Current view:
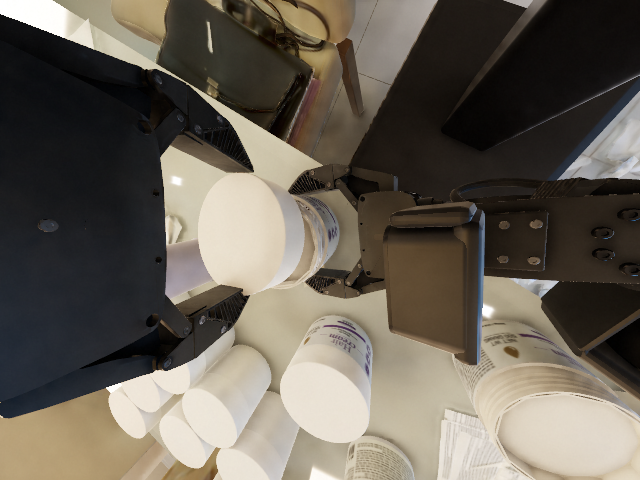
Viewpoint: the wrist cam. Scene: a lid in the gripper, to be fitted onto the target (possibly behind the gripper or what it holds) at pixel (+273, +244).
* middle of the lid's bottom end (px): (258, 234)
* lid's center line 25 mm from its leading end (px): (236, 234)
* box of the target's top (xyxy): [233, 196, 317, 289]
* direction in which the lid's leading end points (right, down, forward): [0.43, -0.04, 0.90]
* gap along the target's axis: 10 mm
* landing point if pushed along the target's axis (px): (264, 232)
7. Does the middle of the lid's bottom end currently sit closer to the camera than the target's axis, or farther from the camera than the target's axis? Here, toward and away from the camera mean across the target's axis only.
farther
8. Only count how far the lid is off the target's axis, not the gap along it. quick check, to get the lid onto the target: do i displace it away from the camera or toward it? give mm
toward the camera, 5 mm
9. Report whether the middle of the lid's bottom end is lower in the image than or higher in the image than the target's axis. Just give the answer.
higher
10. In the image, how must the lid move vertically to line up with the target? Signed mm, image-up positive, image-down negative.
-14 mm
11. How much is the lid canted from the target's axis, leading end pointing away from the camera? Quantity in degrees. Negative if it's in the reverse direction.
-6
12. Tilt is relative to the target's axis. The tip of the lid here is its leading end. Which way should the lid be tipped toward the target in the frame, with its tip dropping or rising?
rising
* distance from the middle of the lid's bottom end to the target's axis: 15 mm
